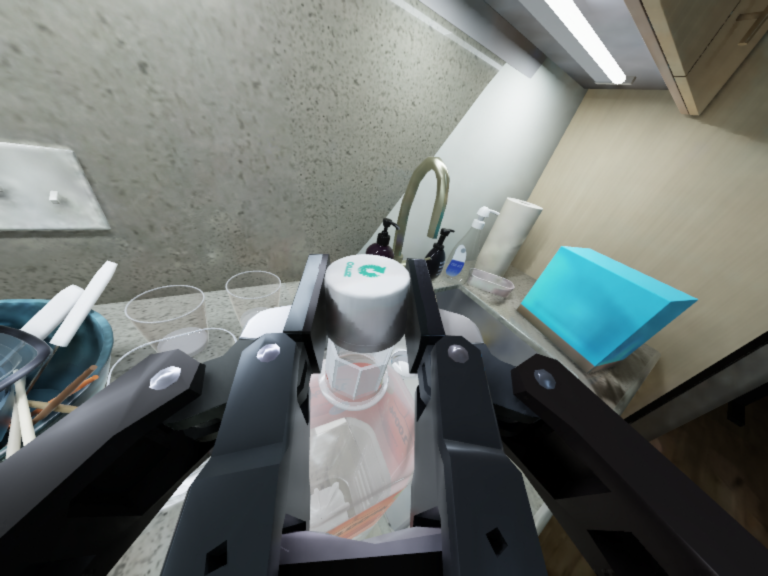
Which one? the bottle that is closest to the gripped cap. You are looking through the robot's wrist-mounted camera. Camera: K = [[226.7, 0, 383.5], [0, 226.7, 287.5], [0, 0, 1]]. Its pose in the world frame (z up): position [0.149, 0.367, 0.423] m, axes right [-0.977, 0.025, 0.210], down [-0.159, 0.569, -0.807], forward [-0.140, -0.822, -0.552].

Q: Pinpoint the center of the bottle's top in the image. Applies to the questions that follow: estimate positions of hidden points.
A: (362, 342)
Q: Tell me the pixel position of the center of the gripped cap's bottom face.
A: (366, 321)
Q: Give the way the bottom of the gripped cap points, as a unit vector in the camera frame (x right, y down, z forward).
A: [-0.08, 0.83, 0.56]
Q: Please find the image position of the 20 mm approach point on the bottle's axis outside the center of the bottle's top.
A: (371, 305)
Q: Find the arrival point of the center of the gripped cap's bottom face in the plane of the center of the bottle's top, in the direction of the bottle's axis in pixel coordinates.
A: (362, 336)
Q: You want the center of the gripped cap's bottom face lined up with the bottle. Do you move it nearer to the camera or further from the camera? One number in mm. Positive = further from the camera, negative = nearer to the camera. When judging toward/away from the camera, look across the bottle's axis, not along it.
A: -3.3
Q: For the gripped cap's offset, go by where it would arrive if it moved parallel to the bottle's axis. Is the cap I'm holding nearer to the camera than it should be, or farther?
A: It's farther than it should be.
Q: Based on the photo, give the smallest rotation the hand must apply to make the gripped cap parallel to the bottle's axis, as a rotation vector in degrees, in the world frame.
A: [-1, -8, 0]
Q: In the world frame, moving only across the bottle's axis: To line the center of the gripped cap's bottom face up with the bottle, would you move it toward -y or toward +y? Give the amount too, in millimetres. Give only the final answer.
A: +y, 3.3 mm
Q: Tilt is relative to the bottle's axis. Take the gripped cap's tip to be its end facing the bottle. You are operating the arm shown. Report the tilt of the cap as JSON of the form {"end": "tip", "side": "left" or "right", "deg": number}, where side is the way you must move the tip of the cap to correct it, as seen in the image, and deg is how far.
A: {"end": "tip", "side": "left", "deg": 8}
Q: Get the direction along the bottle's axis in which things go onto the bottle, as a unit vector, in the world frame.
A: [0.00, 0.00, -1.00]
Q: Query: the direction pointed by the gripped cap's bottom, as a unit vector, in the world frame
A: [-0.13, 0.01, -0.99]
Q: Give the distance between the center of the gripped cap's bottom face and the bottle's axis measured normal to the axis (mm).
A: 3.3 mm
